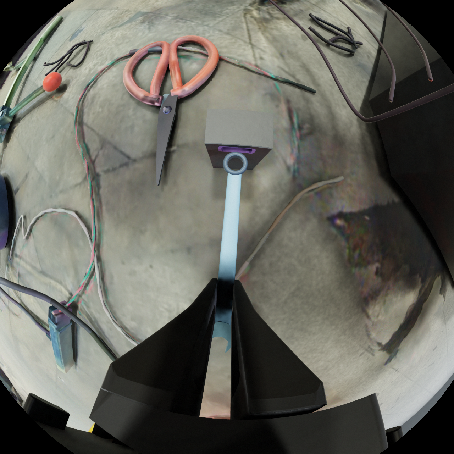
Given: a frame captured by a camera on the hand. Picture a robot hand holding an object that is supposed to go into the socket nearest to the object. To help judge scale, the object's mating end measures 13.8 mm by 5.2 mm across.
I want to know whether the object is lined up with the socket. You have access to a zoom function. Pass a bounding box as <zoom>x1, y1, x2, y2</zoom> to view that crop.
<zoom>150, 110, 290, 250</zoom>
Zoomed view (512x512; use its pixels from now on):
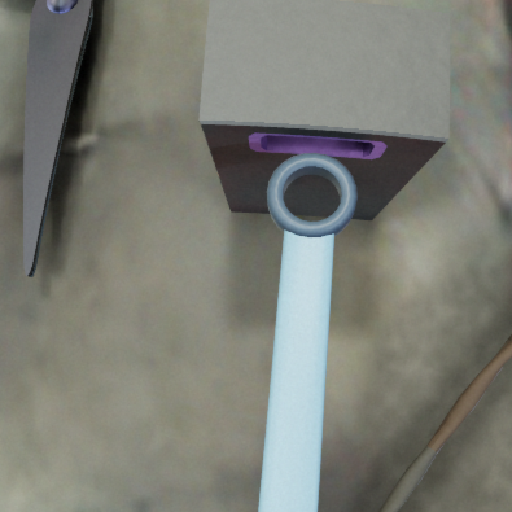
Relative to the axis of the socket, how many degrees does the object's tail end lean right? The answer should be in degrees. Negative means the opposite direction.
-1
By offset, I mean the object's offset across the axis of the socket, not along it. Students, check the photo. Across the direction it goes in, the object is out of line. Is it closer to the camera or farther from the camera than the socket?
Closer
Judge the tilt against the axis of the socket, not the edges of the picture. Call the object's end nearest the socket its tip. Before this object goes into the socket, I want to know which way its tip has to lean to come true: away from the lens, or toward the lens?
Toward the lens
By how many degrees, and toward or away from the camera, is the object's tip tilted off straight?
6 degrees, away from the camera.
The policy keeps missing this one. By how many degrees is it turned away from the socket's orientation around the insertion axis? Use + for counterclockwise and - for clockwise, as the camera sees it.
3°
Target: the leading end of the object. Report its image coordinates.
[315, 156]
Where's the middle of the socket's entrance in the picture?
[316, 146]
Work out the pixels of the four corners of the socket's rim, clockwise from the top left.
[260, 134], [376, 143], [368, 157], [261, 150]
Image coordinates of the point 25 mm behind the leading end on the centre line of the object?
[303, 311]
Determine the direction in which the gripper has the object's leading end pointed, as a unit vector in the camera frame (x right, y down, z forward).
[0.08, -1.00, -0.04]
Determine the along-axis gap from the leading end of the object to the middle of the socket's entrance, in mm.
3
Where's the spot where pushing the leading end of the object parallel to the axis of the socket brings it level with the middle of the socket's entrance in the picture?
[316, 137]
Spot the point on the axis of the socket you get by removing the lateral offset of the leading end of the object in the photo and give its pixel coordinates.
[315, 164]
